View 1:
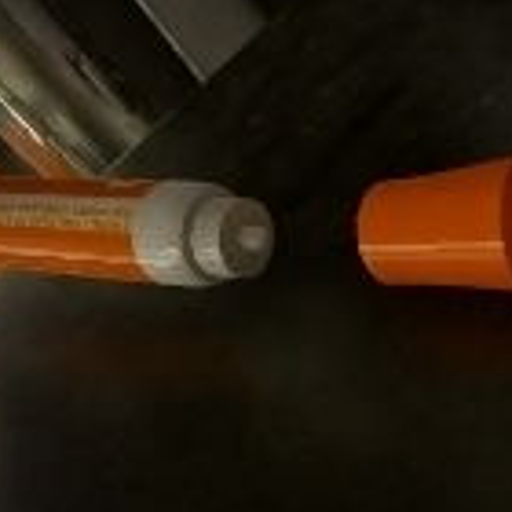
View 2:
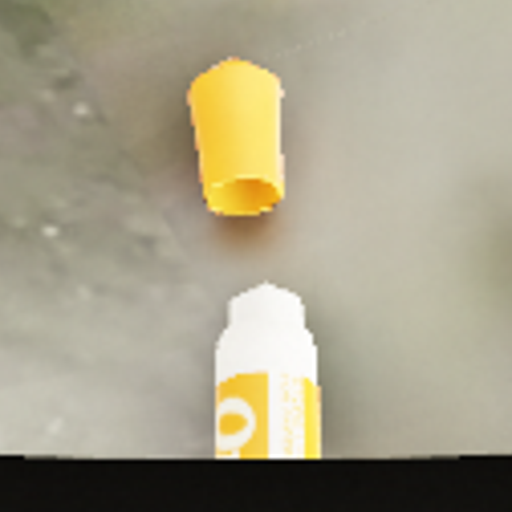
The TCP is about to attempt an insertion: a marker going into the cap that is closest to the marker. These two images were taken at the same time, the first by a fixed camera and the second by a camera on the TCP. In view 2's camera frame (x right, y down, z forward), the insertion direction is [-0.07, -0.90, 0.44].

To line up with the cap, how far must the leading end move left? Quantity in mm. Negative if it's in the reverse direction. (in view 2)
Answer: 2.6

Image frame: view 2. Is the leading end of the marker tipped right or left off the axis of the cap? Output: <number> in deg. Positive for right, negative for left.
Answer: 4

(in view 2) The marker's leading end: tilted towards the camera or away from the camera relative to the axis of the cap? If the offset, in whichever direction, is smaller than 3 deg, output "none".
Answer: Away

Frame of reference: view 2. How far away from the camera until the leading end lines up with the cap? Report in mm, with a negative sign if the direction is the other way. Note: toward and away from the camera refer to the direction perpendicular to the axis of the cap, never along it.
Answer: 2.9

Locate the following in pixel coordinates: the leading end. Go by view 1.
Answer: (267, 239)

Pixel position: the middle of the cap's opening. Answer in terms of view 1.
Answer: (388, 232)

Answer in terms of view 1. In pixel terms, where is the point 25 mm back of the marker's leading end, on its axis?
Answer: (150, 232)

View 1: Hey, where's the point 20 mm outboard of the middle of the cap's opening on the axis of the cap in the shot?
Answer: (282, 240)

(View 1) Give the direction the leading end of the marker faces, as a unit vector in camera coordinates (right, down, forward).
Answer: [0.88, 0.06, -0.48]

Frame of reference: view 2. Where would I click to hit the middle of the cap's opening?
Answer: (243, 196)

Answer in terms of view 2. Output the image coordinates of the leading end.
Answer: (265, 284)

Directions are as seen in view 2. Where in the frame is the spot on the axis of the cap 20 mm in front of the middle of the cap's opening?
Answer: (251, 294)

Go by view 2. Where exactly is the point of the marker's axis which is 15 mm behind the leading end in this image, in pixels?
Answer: (266, 363)

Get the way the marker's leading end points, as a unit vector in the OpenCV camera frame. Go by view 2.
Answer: [0.00, -0.86, 0.50]

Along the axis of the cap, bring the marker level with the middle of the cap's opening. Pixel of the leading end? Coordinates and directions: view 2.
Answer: (256, 187)

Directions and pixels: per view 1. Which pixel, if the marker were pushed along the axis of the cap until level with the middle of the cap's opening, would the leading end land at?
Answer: (372, 232)
